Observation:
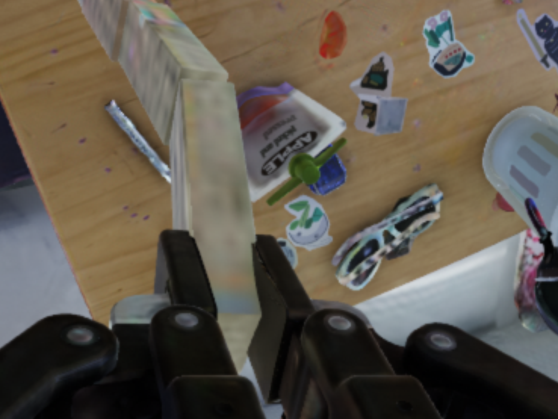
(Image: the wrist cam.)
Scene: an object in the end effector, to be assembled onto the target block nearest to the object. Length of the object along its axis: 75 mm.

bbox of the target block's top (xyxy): [162, 66, 230, 150]
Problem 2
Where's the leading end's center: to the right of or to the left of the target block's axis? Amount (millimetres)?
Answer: 1.0 mm left
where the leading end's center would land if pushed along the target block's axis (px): (193, 104)
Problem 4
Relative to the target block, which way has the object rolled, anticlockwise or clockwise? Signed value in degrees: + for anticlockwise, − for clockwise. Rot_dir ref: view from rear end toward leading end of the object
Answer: 8
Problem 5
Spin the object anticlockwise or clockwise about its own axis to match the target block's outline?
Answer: clockwise
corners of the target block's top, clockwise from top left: (180, 66), (230, 73), (210, 150), (162, 146)
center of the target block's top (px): (196, 109)
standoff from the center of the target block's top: 7.3 mm
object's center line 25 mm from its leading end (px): (206, 177)
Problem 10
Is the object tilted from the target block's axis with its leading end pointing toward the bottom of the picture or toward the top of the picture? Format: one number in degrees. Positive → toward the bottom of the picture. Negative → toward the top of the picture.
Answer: -17
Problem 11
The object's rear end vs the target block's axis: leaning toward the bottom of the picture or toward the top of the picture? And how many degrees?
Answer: 17° down
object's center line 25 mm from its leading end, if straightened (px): (228, 153)
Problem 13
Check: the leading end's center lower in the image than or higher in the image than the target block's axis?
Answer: higher
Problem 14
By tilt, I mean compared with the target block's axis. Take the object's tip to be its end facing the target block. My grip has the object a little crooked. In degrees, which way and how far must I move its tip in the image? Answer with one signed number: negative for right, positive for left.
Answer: 11°
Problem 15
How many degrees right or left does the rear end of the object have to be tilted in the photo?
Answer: 11° right.
